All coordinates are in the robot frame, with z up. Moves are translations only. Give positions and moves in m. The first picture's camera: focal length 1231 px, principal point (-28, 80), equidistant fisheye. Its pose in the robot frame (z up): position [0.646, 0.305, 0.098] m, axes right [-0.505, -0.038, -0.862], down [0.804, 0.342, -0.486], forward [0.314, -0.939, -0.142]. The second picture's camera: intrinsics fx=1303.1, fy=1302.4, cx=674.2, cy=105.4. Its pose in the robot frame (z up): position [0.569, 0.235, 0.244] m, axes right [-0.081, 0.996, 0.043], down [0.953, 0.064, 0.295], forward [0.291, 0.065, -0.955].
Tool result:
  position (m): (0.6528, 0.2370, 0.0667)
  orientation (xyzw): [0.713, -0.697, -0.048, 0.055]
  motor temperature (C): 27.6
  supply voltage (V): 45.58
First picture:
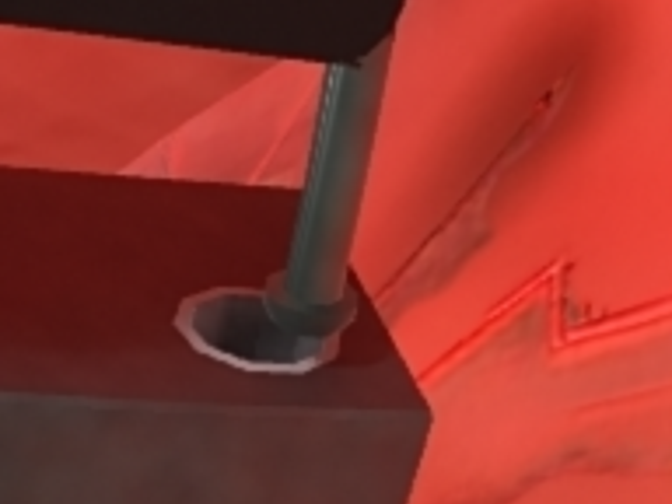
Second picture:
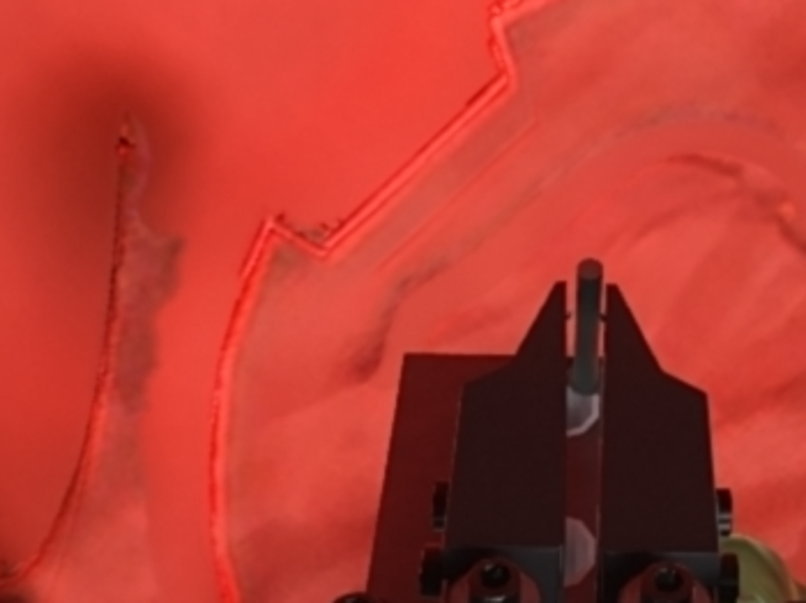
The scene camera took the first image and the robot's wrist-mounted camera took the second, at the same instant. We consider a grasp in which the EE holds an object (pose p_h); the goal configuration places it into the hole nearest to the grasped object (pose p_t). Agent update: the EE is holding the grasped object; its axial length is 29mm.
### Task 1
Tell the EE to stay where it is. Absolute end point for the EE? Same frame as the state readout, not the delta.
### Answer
(0.6528, 0.2370, 0.0667)
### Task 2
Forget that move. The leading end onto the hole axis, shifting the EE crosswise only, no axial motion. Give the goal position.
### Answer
(0.6538, 0.2336, 0.0686)
